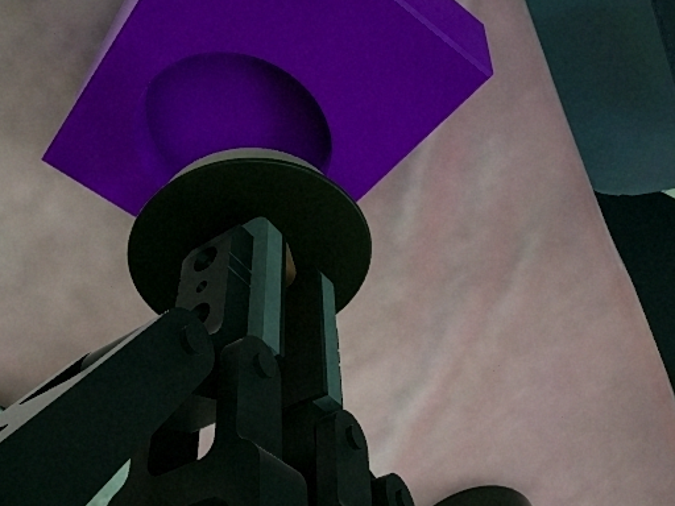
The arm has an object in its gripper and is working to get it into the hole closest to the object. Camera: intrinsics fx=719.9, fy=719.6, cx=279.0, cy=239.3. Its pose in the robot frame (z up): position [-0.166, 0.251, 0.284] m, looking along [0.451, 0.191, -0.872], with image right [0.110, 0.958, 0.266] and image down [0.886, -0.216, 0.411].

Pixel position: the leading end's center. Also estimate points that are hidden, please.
[249, 227]
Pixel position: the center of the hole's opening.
[231, 145]
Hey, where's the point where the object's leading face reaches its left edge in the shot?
[153, 210]
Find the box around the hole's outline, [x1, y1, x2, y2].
[133, 51, 331, 224]
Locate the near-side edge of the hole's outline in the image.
[256, 57]
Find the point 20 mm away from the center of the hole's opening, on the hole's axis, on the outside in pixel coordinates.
[218, 183]
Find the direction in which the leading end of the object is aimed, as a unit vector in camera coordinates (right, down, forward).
[-0.07, -0.64, 0.77]
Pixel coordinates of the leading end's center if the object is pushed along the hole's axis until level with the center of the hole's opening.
[270, 148]
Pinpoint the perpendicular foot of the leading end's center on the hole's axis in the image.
[204, 224]
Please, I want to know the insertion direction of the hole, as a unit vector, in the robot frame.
[-0.21, 0.41, -0.89]
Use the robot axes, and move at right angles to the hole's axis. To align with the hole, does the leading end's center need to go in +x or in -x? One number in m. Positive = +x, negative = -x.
-0.0015
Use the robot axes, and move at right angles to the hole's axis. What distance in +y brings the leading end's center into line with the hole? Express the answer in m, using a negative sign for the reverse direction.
-0.0108
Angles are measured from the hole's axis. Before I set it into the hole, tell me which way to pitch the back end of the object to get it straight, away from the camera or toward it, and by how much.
Away from the camera by 3°
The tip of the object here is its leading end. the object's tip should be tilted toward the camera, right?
yes
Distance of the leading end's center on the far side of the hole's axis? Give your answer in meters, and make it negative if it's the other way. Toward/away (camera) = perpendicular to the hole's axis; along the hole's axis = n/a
-0.0033
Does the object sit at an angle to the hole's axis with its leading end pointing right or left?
Left
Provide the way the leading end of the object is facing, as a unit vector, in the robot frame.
[-0.23, 0.22, -0.95]
